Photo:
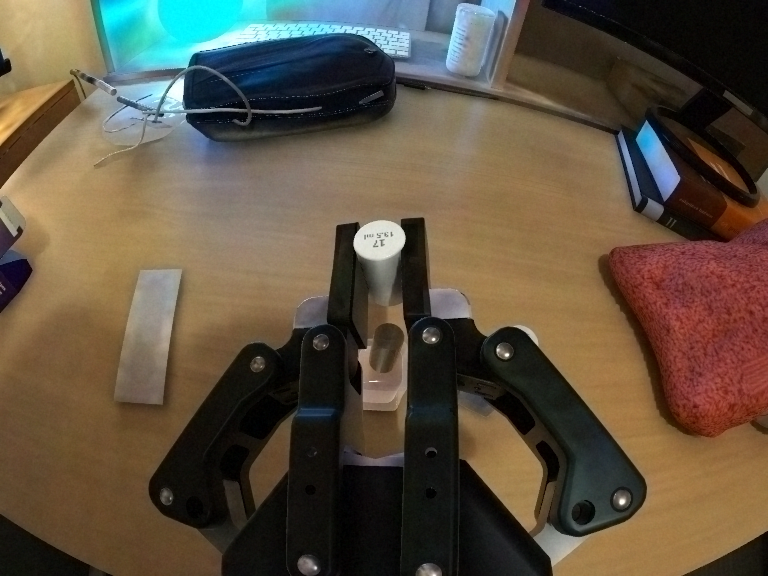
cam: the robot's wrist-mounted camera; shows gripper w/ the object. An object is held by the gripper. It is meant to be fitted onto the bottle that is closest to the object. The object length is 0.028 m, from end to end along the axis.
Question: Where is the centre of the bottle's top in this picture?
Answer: (389, 336)

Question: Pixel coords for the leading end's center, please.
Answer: (390, 286)

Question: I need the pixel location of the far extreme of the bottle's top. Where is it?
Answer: (392, 323)

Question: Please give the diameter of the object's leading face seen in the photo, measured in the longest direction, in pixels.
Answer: 46 px

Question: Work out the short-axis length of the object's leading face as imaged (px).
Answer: 38 px

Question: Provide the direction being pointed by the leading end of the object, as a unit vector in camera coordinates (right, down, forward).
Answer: [0.14, 0.55, 0.82]

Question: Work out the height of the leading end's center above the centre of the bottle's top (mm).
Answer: 26.7 mm

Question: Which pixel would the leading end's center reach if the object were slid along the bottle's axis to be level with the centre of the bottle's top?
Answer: (382, 322)

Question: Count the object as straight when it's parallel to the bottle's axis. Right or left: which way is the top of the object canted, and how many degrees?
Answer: Left, 14 degrees

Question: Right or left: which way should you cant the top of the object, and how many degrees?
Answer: Right, 14 degrees

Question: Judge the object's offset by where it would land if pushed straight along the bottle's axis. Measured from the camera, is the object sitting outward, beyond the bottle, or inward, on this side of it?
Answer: Outward

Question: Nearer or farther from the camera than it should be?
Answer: farther

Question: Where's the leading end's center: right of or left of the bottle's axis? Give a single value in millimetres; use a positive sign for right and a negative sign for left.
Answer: -4.2

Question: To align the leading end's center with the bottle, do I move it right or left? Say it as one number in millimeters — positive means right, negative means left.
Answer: +4.2

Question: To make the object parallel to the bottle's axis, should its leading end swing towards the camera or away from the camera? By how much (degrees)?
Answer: Towards, 5°

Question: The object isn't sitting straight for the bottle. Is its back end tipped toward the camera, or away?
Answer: Toward
